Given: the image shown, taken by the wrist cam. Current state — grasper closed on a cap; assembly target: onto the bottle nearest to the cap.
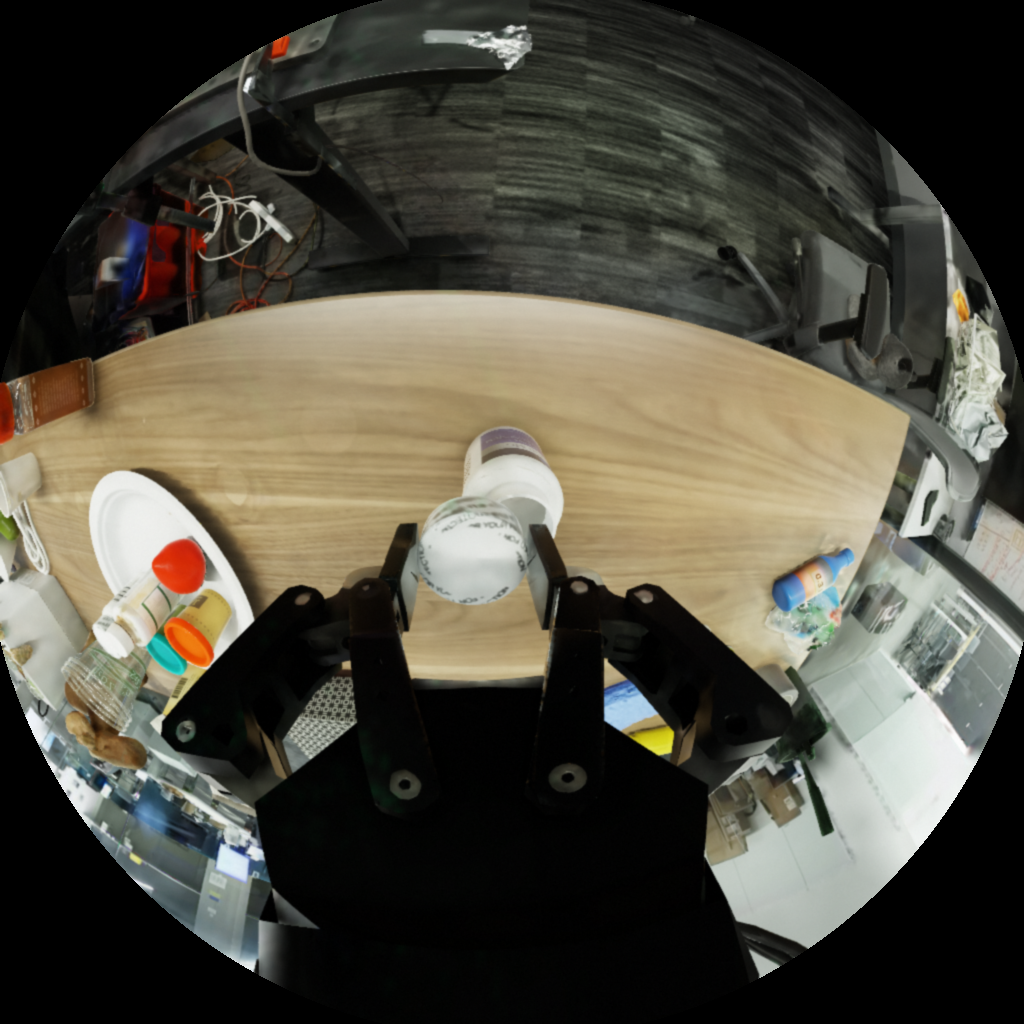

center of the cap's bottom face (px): (472, 539)
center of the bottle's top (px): (518, 529)
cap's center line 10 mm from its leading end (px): (472, 553)
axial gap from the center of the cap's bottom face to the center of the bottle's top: 3 mm
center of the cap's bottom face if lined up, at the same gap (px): (519, 533)
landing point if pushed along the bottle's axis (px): (472, 535)
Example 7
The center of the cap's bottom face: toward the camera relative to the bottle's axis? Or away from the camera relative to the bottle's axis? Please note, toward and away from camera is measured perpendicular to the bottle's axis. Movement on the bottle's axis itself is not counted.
away
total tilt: 1 deg
